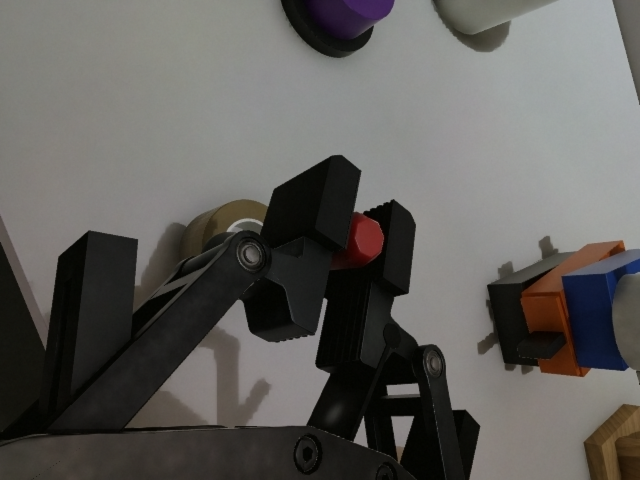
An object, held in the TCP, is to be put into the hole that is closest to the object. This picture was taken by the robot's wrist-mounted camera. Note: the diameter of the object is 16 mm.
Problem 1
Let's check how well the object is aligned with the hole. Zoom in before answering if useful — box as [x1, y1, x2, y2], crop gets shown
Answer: [90, 170, 290, 370]
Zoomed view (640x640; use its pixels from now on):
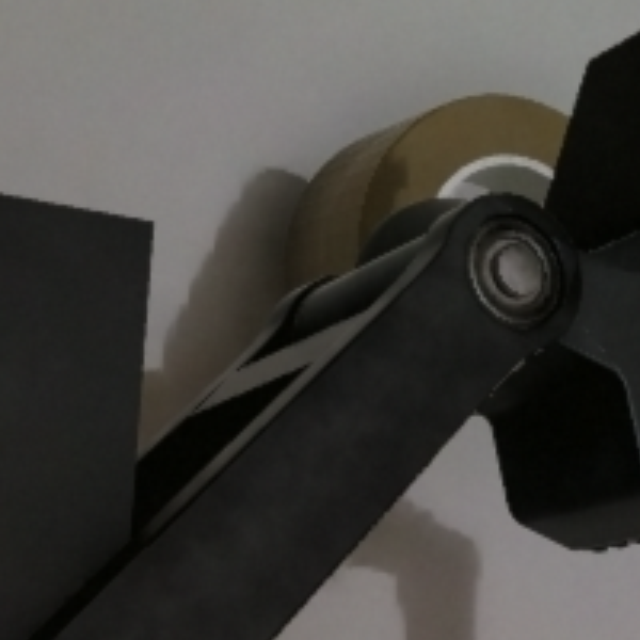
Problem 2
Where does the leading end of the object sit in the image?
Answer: (436, 289)
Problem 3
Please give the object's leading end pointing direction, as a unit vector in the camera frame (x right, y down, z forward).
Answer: [-0.60, 0.11, 0.79]
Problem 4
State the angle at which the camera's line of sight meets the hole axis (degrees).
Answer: 29
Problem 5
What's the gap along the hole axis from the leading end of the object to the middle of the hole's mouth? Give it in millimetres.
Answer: 8.1 mm
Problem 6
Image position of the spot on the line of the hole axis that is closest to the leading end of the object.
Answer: (554, 242)
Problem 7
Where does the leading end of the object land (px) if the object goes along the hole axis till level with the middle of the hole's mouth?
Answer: (398, 296)
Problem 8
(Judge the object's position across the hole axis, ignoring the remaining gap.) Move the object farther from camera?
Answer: Yes
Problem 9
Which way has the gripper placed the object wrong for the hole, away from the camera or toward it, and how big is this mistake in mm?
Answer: Toward the camera, 13.0 mm.
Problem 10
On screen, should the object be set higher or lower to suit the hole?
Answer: higher
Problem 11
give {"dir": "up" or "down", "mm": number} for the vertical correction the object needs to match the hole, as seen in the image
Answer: {"dir": "up", "mm": 2.0}
